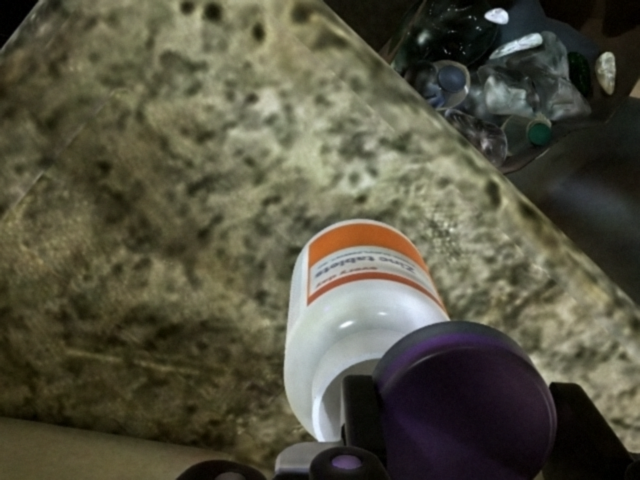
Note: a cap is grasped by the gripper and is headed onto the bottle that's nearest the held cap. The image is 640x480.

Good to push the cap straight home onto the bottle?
Not yet. Move the cap 17.1 mm to the left and 6.8 mm further from the camera. Then push it straight on.
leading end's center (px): (452, 401)
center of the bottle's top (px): (381, 415)
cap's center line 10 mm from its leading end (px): (460, 423)
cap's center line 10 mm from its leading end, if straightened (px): (460, 424)
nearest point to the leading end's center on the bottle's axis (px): (386, 445)
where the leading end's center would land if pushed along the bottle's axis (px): (442, 374)
